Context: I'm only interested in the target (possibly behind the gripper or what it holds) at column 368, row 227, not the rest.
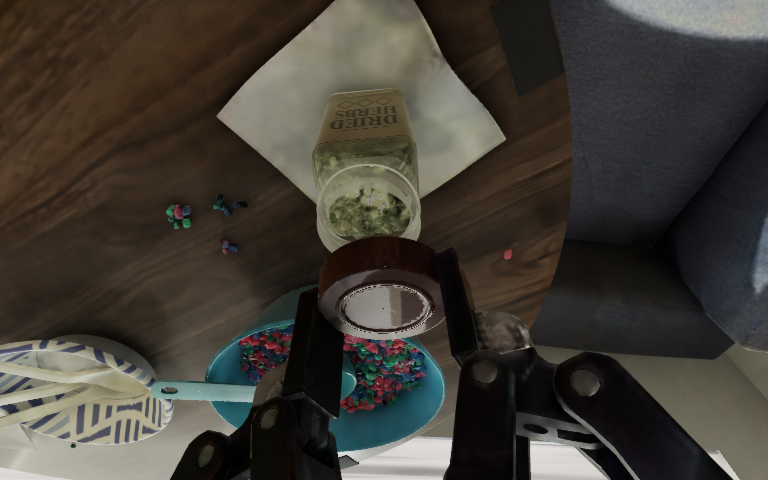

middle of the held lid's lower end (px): (384, 278)
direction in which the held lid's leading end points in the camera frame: [-0.03, -0.74, 0.68]
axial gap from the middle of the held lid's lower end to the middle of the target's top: 14.2 mm
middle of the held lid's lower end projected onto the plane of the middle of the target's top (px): (383, 253)
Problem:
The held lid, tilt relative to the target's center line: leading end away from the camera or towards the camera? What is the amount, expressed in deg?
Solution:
11° towards
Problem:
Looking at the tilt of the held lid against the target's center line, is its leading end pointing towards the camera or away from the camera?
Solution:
towards
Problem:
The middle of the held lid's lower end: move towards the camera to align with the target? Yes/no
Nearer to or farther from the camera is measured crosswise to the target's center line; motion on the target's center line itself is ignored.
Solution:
yes
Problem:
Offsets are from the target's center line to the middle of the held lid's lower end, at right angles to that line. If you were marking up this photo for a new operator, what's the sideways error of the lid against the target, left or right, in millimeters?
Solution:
Right, 5.0 mm
